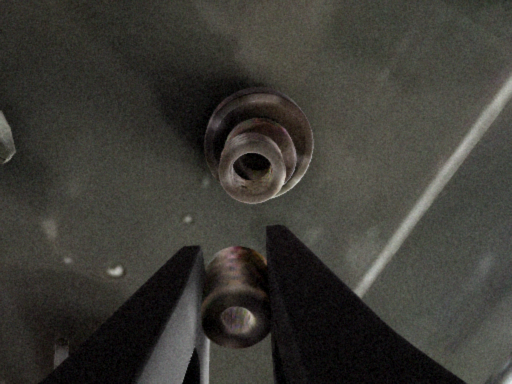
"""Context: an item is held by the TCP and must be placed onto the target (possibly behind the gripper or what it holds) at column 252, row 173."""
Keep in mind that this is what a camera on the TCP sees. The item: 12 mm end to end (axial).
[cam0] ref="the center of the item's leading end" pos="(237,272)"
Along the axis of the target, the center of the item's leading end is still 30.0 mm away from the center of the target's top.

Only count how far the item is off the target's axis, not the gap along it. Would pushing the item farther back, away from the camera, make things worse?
Yes

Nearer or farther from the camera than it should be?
farther
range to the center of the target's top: 9.4 cm
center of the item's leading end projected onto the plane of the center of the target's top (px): (238,203)

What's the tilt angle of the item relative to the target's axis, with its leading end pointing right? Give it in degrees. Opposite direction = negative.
0.2
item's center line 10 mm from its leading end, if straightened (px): (237,310)
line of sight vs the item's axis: 34.3°
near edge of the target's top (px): (251,140)
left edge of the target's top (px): (218,174)
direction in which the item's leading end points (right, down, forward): [-0.03, -0.39, 0.92]
